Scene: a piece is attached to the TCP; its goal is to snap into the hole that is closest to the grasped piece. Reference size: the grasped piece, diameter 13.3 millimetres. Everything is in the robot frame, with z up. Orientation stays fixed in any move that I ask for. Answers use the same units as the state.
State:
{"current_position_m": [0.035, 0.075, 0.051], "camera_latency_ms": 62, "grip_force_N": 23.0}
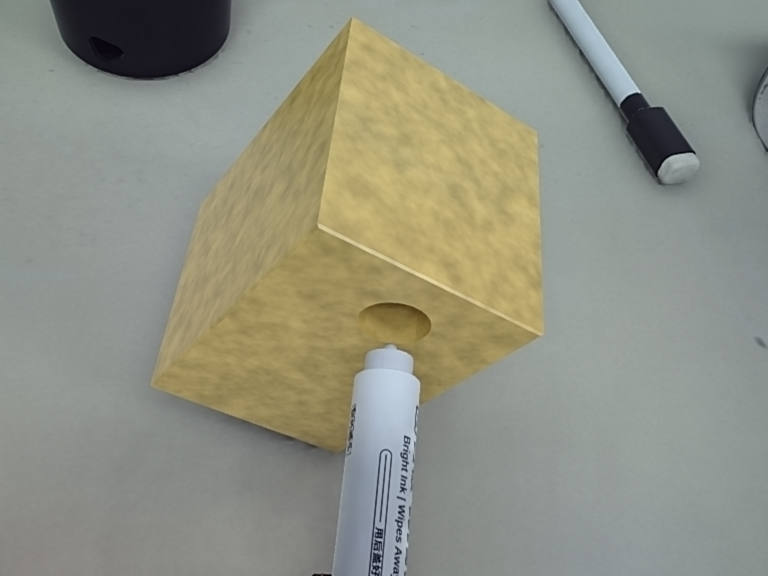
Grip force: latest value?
23.0 N
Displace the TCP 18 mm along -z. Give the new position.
[0.035, 0.075, 0.033]
